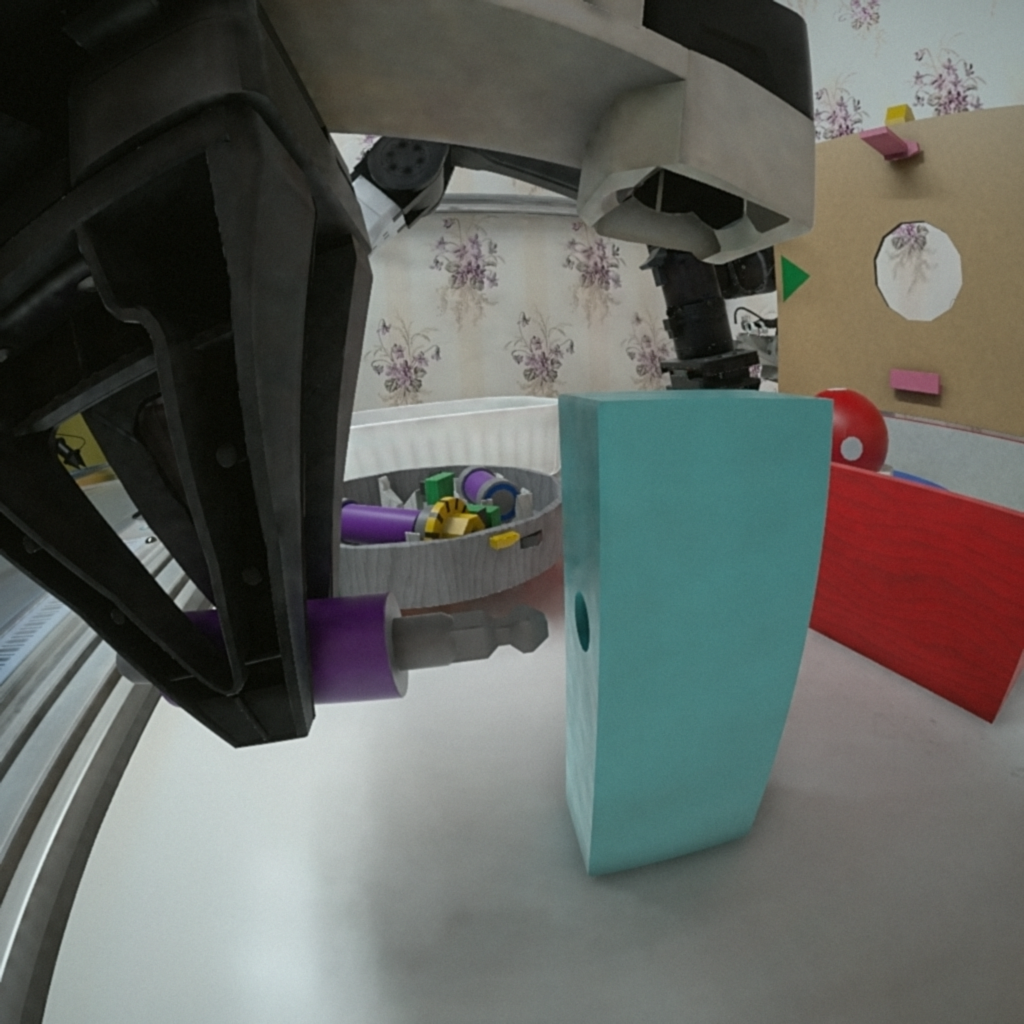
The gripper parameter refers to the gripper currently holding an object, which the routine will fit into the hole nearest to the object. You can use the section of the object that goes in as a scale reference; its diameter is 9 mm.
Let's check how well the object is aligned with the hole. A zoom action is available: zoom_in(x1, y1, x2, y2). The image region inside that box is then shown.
zoom_in(400, 440, 680, 720)
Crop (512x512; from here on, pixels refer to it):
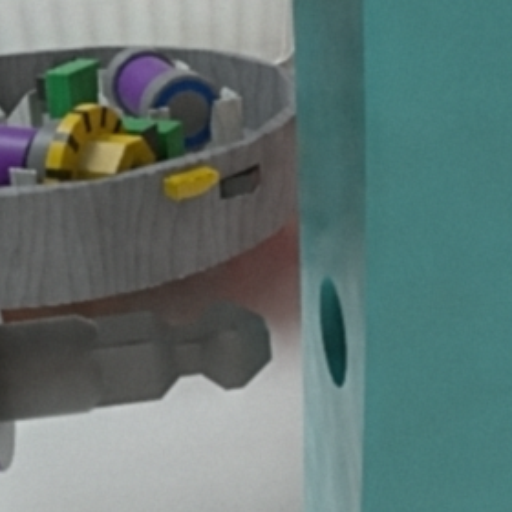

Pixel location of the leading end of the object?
(268, 338)

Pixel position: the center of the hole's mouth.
(332, 331)

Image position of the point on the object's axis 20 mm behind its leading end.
(49, 368)

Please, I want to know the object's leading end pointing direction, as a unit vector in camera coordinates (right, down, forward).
[0.99, -0.13, 0.08]

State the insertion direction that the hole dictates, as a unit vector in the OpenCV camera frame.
[0.99, -0.09, 0.10]

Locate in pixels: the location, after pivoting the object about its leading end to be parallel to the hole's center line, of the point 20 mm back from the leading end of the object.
(48, 360)

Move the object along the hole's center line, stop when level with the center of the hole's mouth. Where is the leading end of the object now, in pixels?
(335, 330)

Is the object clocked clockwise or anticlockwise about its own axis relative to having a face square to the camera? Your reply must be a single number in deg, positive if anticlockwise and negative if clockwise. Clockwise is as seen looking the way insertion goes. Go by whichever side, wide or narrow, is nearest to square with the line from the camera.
-27

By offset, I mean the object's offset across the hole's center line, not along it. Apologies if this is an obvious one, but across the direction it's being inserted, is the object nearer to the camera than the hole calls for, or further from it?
nearer

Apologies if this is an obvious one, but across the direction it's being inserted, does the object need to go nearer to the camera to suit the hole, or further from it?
further

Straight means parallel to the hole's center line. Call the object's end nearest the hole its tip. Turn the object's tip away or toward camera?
away

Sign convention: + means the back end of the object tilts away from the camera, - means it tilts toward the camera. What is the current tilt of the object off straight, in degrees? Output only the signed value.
+2

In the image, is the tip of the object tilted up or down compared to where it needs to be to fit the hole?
up

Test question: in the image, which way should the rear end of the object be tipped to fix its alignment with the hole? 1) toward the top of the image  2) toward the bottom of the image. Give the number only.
1
